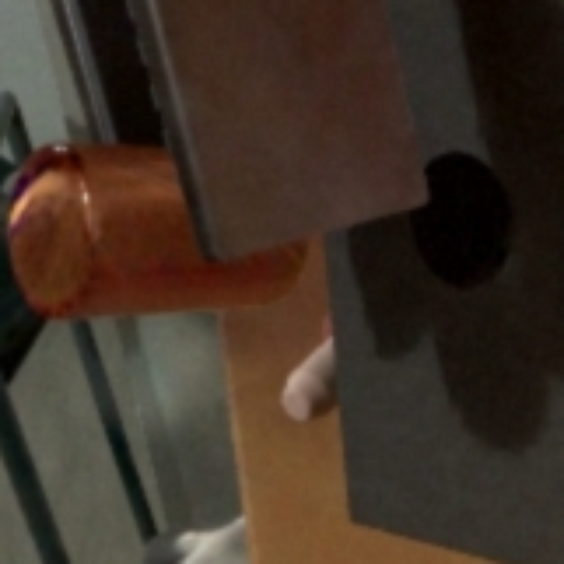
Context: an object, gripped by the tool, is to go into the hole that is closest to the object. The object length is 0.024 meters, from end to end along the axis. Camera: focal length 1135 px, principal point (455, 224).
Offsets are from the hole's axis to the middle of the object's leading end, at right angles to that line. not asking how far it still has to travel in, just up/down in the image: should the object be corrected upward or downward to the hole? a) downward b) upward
a
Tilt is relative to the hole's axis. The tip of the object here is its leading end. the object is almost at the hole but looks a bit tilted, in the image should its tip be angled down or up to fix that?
its tip should be angled up.
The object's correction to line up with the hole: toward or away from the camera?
Toward
